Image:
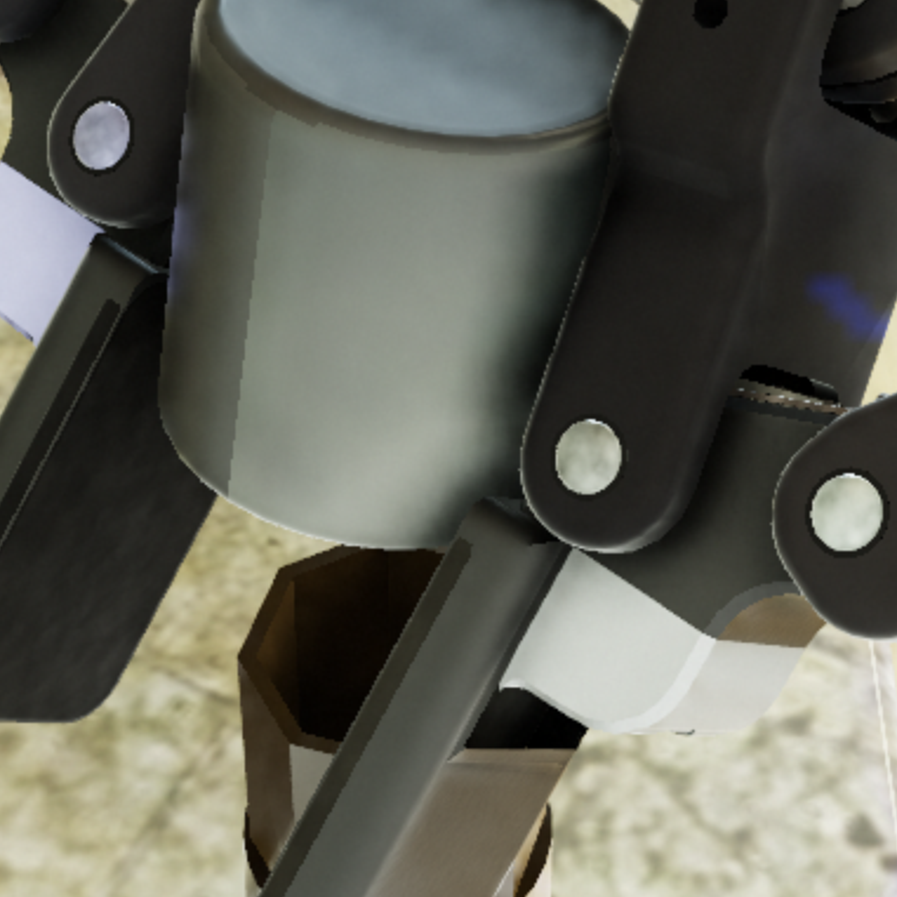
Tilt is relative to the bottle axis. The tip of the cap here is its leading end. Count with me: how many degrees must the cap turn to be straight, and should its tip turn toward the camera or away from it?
12 degrees, away from the camera.
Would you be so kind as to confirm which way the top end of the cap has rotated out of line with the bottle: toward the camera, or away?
Away
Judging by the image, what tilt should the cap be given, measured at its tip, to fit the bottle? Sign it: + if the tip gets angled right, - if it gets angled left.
8°
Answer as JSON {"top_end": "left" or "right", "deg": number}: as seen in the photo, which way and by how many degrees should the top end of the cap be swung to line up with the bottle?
{"top_end": "left", "deg": 8}
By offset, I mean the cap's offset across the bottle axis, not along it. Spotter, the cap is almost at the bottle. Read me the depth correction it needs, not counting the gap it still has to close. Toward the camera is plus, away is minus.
-3 mm
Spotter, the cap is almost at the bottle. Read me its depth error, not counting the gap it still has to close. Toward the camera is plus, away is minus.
+3 mm
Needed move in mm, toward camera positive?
-3 mm
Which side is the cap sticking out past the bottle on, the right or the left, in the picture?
left
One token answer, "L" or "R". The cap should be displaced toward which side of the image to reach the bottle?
R
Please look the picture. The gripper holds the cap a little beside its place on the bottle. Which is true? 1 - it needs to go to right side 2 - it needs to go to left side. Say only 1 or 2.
1
